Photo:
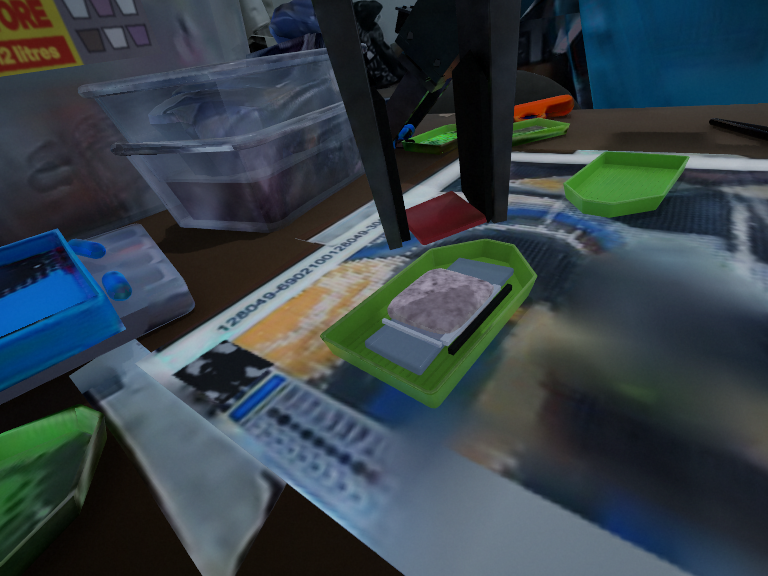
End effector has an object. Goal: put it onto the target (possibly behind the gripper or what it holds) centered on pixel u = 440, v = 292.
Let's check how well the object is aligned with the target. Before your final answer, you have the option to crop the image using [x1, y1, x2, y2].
[330, 170, 550, 390]
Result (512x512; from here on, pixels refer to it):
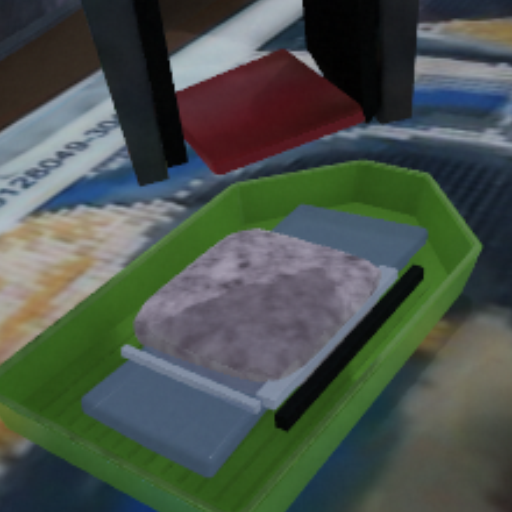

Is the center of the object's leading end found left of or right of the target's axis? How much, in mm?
right, 1 mm

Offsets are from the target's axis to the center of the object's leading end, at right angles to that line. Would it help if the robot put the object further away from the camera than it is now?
Yes

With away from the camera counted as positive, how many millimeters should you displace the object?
2 mm

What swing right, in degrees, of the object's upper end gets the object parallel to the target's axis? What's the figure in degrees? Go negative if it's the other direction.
3.2

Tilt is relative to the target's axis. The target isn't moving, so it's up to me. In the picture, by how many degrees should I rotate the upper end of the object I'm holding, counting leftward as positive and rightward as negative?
-3.2°

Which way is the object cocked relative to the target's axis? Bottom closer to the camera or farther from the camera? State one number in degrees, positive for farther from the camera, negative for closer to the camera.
5.1

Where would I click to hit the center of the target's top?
(258, 284)

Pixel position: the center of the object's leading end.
(254, 113)

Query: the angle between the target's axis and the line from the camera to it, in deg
55.4°

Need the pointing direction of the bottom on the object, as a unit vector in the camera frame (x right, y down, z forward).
[0.19, 0.77, 0.61]

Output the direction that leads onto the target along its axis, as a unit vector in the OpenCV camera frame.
[0.13, 0.83, 0.55]

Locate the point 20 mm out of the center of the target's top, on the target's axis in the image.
(252, 174)

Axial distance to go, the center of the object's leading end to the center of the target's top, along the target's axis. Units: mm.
31 mm

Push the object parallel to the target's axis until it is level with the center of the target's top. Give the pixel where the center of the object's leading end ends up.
(263, 291)
